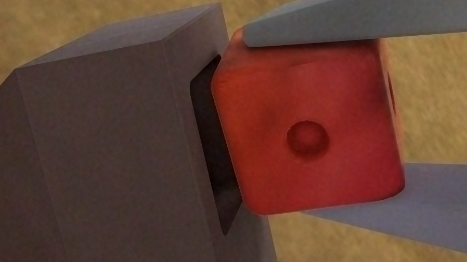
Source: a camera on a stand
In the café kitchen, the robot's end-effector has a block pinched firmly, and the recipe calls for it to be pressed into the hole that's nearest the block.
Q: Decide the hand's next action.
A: Roll the block 10° clockwise, as seen from its tail end. Shift the block 4 mm down in the image and 1 mm farther from the camera. Then push it straight in.

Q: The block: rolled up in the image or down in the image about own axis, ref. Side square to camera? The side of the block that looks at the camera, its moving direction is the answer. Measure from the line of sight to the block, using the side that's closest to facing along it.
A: down

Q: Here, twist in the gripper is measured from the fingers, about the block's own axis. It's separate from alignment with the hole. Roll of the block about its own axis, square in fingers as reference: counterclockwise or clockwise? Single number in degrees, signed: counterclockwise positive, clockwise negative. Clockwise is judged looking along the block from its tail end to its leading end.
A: 6
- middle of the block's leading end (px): [238, 119]
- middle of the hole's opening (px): [222, 139]
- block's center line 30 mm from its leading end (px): [373, 96]
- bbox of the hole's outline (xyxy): [187, 51, 250, 240]
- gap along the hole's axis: 5 mm
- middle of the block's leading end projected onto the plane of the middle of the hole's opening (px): [218, 122]
